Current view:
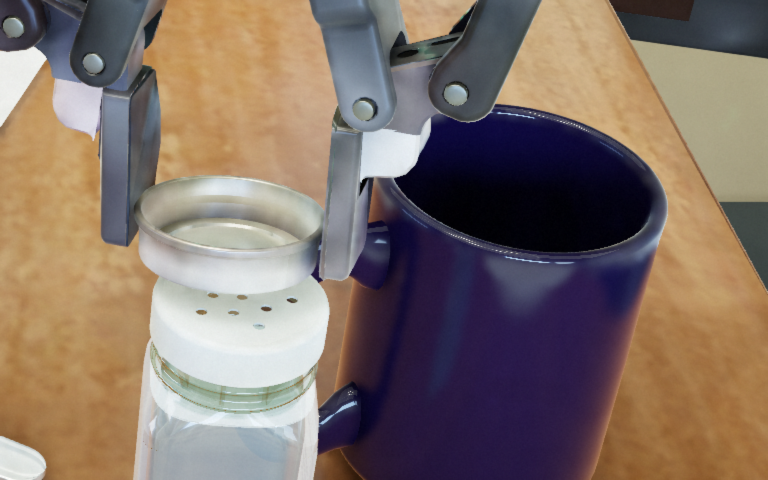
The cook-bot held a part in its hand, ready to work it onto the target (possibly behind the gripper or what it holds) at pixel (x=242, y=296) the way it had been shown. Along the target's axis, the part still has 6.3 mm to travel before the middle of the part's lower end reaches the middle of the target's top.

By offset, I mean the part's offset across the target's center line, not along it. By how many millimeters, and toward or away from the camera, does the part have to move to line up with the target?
6 mm toward the camera.
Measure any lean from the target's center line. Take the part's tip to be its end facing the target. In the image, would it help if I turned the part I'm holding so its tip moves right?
No
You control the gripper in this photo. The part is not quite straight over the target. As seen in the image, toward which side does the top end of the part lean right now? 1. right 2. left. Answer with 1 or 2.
2
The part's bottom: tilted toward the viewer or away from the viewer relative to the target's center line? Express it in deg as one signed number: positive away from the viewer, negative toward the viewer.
-10
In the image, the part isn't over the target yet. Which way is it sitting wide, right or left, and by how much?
Left, 4 mm
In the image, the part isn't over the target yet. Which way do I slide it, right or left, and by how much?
Right, 4 mm
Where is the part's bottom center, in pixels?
[227, 256]
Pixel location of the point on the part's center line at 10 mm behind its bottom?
[231, 216]
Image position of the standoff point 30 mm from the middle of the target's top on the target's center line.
[255, 185]
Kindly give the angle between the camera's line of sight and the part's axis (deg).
66°
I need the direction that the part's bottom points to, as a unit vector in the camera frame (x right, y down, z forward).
[-0.11, 0.91, 0.39]
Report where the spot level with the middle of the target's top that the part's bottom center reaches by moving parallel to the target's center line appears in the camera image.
[225, 278]
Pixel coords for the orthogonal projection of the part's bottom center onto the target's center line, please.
[244, 273]
